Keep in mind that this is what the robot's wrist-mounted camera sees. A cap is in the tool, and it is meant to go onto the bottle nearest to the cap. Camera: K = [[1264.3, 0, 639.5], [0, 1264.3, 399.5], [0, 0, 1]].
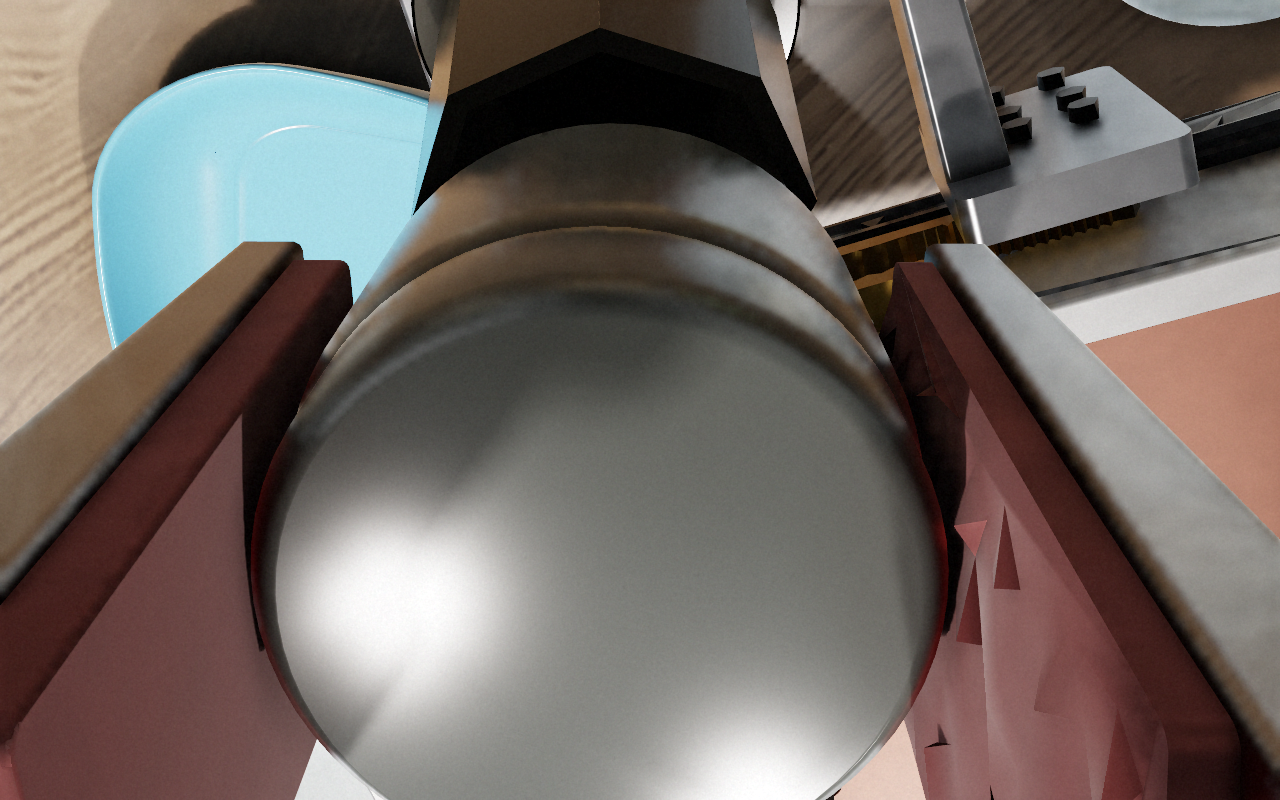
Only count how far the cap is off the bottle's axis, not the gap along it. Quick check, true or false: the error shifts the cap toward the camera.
False
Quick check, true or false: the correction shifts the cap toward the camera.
True
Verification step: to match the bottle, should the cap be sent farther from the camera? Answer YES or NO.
NO
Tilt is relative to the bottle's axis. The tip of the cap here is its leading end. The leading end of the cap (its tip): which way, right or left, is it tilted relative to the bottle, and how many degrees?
Right, 2°
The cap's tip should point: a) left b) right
a
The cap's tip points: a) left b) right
b
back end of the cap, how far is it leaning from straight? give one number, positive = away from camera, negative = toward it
-22°
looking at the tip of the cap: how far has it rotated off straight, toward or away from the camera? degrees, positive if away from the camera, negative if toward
+22°
